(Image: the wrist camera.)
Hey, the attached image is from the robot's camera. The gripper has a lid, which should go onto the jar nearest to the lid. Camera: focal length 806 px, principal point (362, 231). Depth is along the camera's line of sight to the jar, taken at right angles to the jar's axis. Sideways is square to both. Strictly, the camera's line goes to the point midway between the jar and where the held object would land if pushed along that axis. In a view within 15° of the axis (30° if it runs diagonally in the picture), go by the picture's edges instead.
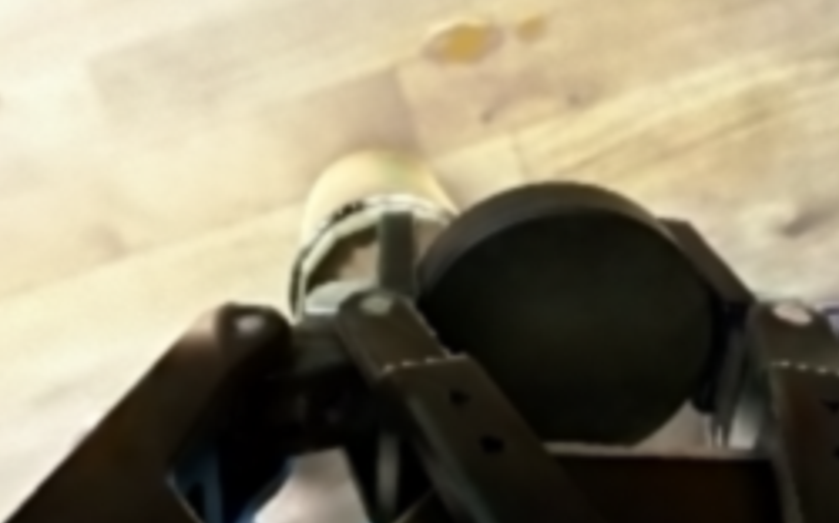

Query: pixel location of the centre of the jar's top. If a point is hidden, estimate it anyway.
(395, 312)
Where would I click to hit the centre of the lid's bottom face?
(546, 311)
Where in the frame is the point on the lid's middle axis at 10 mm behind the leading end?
(557, 339)
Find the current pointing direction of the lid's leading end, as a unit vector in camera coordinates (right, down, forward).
[0.04, -0.38, 0.92]
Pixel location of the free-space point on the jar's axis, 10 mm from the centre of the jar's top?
(398, 328)
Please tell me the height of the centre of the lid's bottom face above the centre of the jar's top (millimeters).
29.2 mm
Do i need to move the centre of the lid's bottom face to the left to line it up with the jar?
yes
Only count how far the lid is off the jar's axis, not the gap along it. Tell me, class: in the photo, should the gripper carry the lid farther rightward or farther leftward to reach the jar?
It should carry it farther leftward.
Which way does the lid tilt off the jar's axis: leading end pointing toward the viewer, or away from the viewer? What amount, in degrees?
toward, 7 degrees
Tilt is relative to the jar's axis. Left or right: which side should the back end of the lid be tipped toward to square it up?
Right
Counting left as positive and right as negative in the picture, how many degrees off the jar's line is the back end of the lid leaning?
7°
